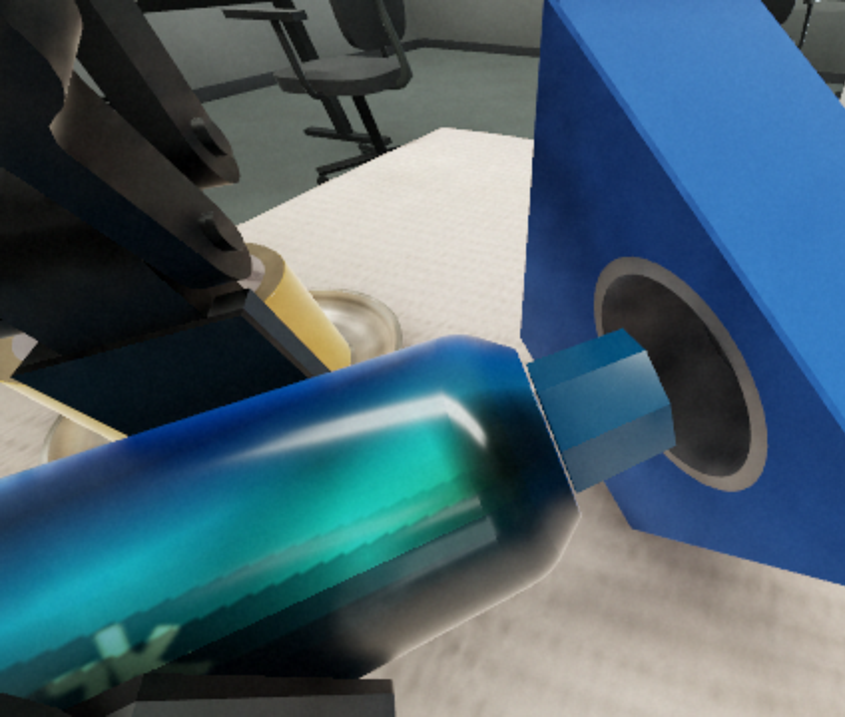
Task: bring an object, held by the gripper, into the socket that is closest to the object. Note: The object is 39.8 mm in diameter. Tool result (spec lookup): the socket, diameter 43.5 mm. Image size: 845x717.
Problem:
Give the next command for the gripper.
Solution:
Tilt the object's back end 7° down in the image and 8° toward the camera, pivoting on its leading end. Shift the object 4.7 mm away from the camera. Then guide it straight in.
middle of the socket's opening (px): [662, 380]
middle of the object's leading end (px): [643, 390]
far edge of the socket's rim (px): [628, 400]
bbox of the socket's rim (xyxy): [601, 274, 751, 477]
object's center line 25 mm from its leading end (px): [504, 448]
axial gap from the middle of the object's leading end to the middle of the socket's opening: 6.8 mm
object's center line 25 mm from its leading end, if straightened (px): [512, 467]
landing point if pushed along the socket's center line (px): [671, 373]
